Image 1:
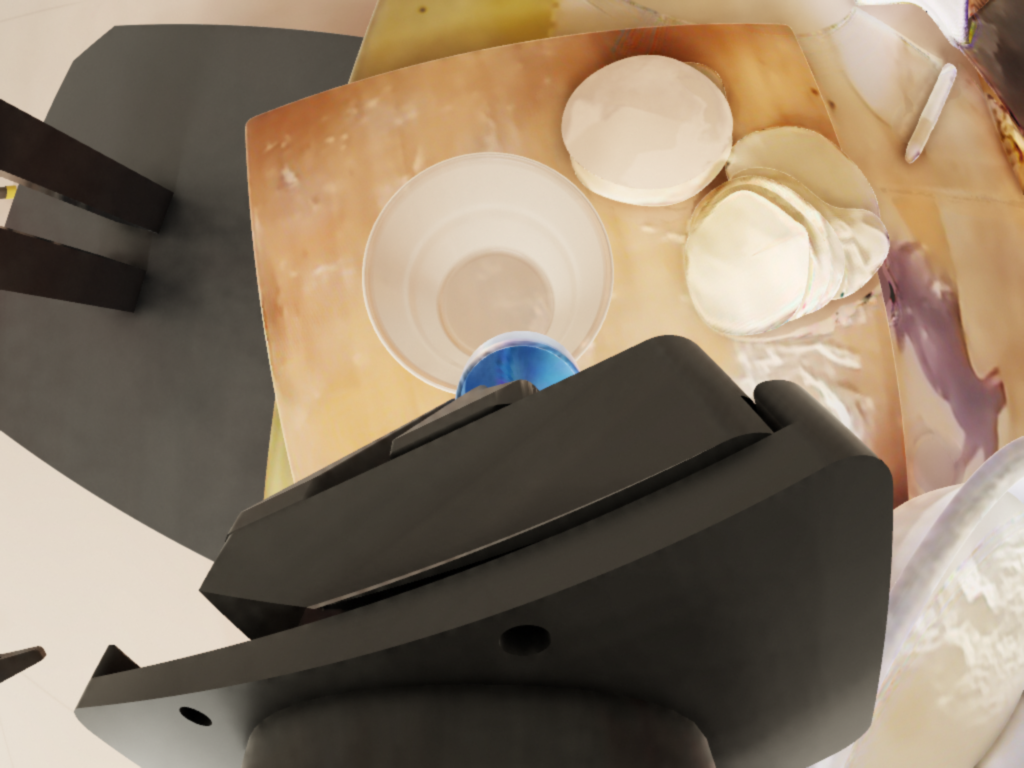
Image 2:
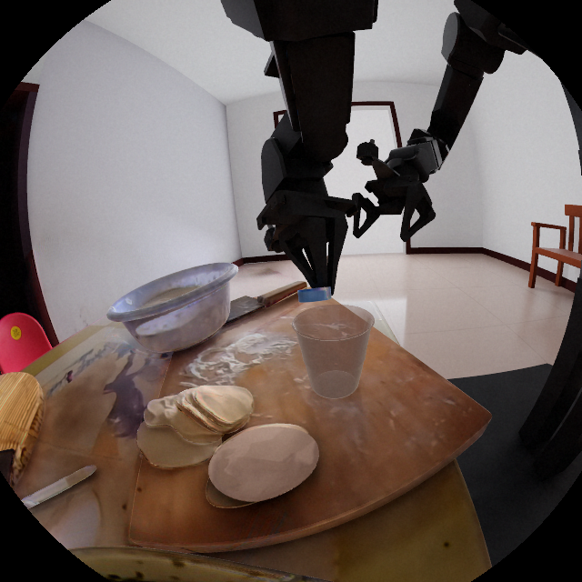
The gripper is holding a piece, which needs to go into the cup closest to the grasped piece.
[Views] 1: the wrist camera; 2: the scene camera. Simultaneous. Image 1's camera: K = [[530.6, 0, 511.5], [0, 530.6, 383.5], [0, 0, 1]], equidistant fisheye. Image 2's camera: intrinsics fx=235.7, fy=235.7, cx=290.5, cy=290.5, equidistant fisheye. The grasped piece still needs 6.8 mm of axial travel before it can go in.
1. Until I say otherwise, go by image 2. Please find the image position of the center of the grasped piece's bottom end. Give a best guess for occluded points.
x=315, y=300

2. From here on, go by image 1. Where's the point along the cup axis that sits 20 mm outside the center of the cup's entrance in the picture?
x=481, y=252

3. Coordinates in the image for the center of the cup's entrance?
x=486, y=268

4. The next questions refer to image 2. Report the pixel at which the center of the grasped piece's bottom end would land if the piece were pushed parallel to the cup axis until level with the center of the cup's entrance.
x=315, y=307

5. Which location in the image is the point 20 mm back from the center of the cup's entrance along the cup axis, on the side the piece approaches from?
x=332, y=298

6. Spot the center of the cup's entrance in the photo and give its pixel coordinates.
x=333, y=319

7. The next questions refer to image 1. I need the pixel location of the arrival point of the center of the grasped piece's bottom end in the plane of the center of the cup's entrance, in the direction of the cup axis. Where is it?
x=521, y=390

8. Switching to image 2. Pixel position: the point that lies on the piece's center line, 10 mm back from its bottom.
x=314, y=291

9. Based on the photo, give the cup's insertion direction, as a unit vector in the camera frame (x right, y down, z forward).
[0.11, 0.95, 0.29]

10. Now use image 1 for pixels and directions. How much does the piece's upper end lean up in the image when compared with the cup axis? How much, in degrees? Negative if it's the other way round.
-17

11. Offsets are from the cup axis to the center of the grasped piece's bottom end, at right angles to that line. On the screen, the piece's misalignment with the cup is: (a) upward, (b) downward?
(b) downward

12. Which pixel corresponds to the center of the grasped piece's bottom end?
x=521, y=390
